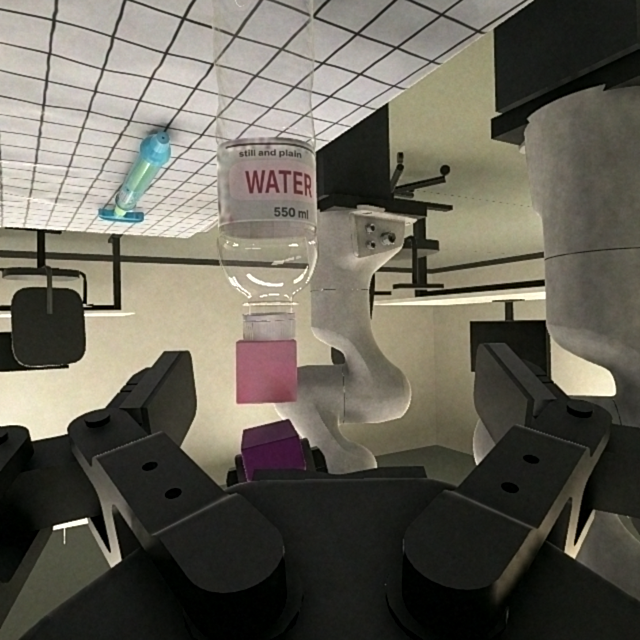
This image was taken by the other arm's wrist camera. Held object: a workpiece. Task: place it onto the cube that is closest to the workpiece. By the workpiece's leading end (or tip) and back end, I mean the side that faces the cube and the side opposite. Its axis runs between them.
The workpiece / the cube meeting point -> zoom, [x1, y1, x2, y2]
[210, 360, 330, 480]
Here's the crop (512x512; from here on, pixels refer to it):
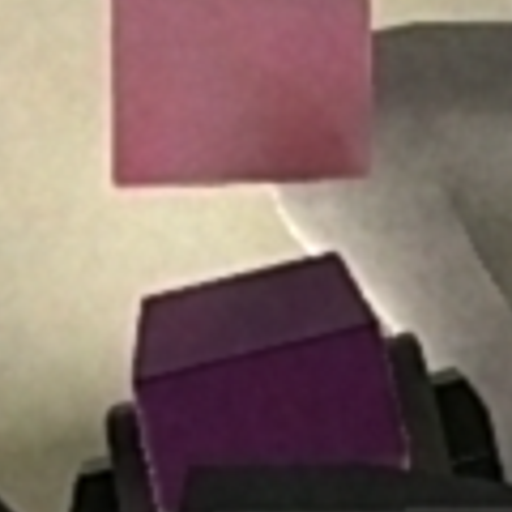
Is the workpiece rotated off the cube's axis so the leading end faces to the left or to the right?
left
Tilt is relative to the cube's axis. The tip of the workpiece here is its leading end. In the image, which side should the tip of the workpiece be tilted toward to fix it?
Right
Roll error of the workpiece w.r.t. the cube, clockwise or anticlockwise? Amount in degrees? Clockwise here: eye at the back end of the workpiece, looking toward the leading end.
2° clockwise
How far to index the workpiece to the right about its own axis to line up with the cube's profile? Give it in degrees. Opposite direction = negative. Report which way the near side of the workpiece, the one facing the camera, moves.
-2
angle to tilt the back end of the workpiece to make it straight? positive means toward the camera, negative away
-2°
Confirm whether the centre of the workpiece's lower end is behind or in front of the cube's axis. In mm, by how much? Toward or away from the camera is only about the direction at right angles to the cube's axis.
Hard to tell from this view: probably between 8 mm in front and 9 mm behind. I'd look again from closer, or from another side.
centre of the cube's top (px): [241, 166]
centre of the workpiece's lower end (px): [246, 307]
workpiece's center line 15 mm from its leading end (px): [269, 415]
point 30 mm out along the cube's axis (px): [246, 386]
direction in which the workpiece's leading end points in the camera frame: [-0.21, -0.98, 0.02]
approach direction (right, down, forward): [-0.02, -1.00, 0.01]
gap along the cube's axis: 19 mm
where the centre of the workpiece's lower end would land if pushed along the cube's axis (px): [243, 166]
